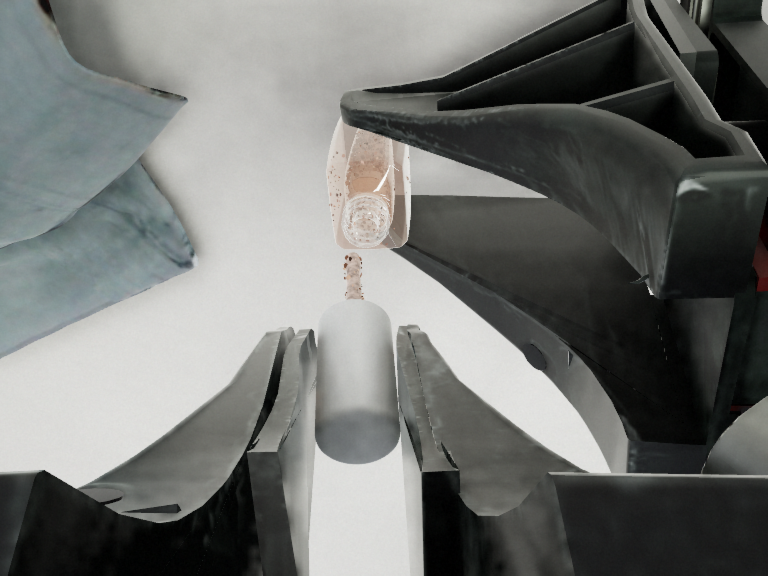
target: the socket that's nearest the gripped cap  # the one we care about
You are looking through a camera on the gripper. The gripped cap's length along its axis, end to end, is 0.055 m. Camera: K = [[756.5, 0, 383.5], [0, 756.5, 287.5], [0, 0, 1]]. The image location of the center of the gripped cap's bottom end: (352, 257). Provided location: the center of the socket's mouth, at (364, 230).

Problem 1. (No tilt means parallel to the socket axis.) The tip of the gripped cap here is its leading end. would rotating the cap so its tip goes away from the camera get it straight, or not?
yes
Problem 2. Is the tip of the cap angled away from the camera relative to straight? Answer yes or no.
no
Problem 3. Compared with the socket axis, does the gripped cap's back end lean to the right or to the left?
right
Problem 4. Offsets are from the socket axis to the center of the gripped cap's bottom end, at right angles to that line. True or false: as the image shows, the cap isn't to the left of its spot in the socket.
False
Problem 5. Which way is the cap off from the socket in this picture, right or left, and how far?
Left, 1.6 mm
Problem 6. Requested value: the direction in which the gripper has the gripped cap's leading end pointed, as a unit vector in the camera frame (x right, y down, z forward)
[-0.05, -0.60, 0.80]
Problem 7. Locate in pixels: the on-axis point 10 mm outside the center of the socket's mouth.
(360, 251)
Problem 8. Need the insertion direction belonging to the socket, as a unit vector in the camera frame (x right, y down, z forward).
[0.07, -0.56, 0.83]
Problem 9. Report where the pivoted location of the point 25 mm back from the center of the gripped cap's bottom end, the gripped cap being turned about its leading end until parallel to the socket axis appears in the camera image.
(339, 323)
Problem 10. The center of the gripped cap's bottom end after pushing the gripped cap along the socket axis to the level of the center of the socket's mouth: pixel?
(358, 227)
